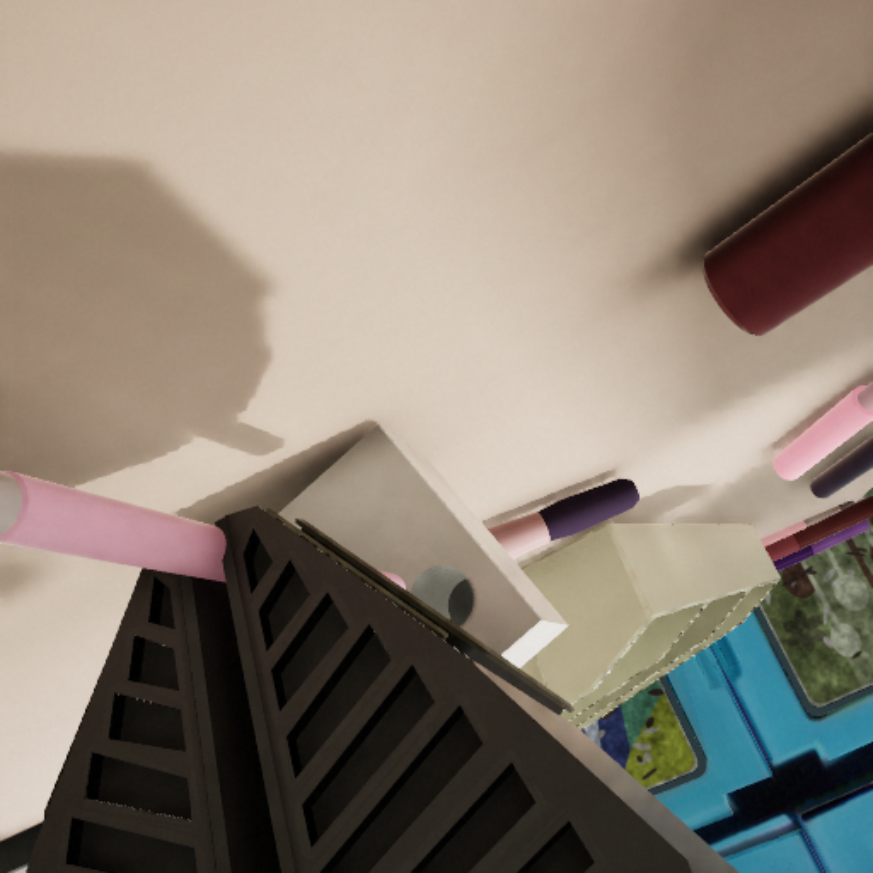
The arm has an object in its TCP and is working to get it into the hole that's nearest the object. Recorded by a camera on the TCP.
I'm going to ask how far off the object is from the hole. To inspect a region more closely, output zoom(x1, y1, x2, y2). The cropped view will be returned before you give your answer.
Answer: zoom(290, 470, 510, 690)
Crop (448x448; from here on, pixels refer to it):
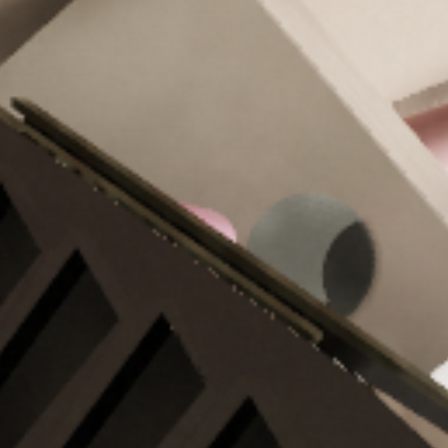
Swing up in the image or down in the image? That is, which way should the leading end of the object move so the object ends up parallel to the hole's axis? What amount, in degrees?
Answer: Can't tell exactly from this view: somewhere between 30° up and 17° down. I'd look again from closer, or from another side.
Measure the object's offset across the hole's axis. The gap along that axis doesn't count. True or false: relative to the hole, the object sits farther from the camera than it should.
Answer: True
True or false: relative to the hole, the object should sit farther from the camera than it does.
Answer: False
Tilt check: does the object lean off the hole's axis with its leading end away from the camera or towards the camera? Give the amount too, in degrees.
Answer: Hard to tell from this view: probably between 33° towards and 13° away. I'd look again from closer, or from another side.
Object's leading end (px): [207, 247]
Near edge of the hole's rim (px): [374, 273]
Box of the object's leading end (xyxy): [173, 210, 241, 284]
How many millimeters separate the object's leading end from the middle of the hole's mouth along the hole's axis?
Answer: Can't tell exactly when looking along the axis: about 0 to 13 mm. A side view would settle it.
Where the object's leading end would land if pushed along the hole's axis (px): [234, 252]
